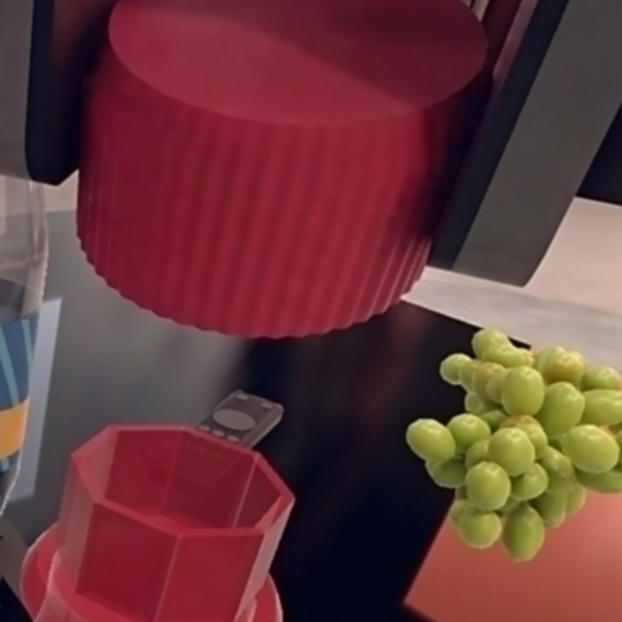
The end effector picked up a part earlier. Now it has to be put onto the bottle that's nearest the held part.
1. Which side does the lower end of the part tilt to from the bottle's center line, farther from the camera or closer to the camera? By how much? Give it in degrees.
Farther, 18°

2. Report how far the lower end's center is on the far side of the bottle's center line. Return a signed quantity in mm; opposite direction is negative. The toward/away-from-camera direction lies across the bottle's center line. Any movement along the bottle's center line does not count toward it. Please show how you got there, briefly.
Lower end at (248, 224), bottle at (180, 475)
Gap along the axis ≈ 28.2 mm
Pushed straight on, it lands at (176, 496)
Its miss has a component of 21.5 px closer to the camera
Scale that way ≈ 4.58 px/mm
Offset = 21.5 / 4.58 = 4.7 mm
Answer: -4.7

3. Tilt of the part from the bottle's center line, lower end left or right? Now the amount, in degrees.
Right, 2°

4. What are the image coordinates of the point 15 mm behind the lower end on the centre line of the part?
(289, 42)

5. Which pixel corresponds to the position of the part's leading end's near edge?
(222, 334)

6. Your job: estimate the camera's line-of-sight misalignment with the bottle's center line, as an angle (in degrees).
61°

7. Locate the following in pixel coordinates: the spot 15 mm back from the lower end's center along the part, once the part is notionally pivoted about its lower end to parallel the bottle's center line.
(301, 25)
